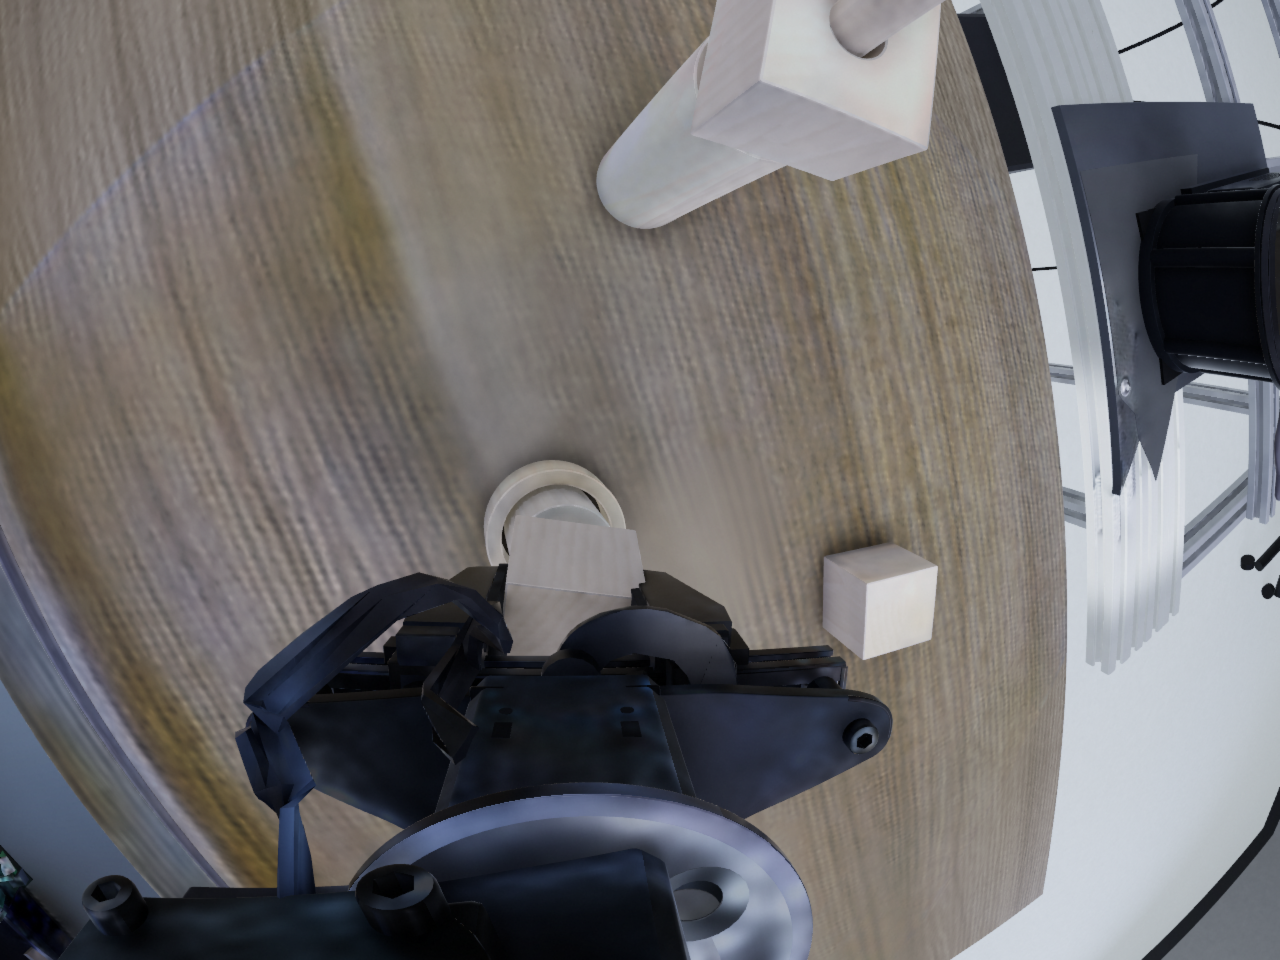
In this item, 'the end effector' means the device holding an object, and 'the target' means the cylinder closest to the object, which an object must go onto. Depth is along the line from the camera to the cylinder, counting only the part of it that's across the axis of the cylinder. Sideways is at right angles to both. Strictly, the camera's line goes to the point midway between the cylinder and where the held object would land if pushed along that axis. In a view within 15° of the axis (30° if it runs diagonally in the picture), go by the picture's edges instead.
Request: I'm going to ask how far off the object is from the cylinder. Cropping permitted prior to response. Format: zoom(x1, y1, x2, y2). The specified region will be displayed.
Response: zoom(450, 460, 690, 700)
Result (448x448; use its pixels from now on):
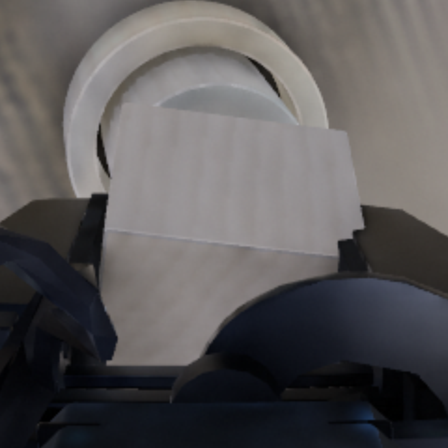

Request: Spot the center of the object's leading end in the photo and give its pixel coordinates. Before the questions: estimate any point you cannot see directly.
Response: [219, 210]

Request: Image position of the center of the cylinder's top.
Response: [215, 181]

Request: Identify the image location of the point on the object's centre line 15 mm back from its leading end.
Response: [219, 276]

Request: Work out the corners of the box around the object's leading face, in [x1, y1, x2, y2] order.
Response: [100, 100, 347, 308]

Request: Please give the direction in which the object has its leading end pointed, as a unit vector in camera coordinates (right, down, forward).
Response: [-0.10, -0.42, 0.90]

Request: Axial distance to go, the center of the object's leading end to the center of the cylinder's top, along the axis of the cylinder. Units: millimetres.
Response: 13 mm

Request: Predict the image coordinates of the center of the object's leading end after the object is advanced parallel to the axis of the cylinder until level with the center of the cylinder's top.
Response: [205, 179]

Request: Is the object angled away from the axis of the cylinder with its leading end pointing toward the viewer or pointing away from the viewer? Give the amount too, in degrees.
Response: 8 deg toward

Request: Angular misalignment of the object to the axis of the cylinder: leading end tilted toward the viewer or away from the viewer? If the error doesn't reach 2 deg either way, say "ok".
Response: toward

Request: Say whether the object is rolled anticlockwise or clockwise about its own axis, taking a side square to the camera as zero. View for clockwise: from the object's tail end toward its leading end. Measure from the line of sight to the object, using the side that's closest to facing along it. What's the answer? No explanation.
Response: clockwise

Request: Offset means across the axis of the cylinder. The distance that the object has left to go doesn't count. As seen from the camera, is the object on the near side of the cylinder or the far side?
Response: near

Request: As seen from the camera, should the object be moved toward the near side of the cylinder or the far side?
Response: far

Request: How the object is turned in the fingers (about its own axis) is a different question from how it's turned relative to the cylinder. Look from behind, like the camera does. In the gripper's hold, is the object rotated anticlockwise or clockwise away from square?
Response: It's rotated clockwise by 9 degrees.

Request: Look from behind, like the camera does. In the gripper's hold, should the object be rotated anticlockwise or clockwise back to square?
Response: It should be rotated anticlockwise by 9 degrees.
